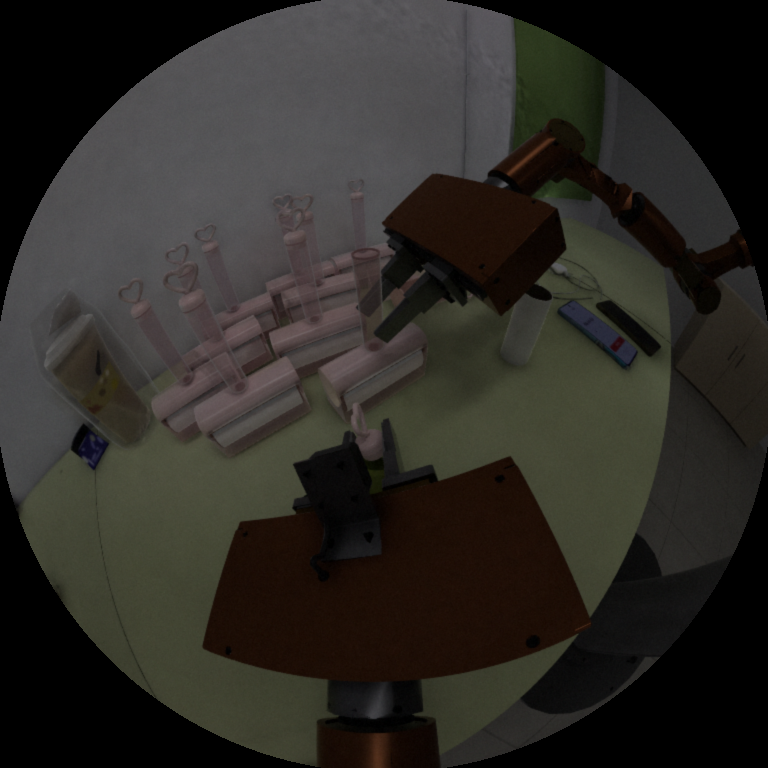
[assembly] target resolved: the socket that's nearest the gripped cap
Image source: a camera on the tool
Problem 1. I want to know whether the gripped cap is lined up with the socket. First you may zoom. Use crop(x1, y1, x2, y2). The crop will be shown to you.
crop(300, 390, 420, 510)
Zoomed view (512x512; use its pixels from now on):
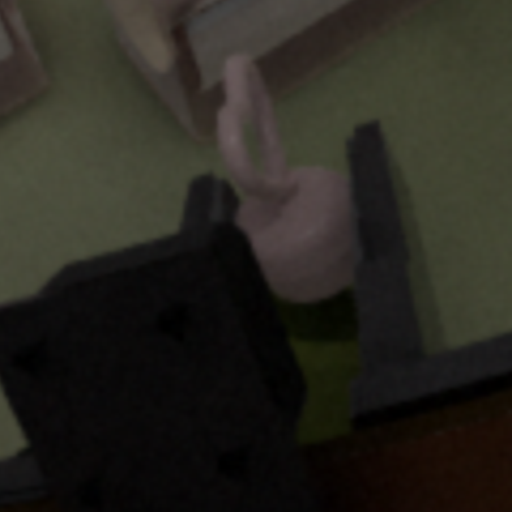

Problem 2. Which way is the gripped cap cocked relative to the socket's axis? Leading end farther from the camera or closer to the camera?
farther

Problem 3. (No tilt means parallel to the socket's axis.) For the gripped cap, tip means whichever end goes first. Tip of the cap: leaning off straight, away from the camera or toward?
Away

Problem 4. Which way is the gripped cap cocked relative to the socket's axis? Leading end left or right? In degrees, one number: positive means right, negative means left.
22

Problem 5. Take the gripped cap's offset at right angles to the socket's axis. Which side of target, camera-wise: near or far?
Near.
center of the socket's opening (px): (324, 313)
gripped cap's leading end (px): (319, 263)
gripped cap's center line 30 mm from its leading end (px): (251, 132)
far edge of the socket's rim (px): (324, 285)
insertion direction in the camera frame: [-0.02, 0.98, 0.17]
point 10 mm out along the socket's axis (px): (325, 263)

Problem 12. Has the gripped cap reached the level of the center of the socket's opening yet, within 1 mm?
no
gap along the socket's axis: 11.3 mm
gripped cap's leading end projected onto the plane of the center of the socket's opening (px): (318, 320)
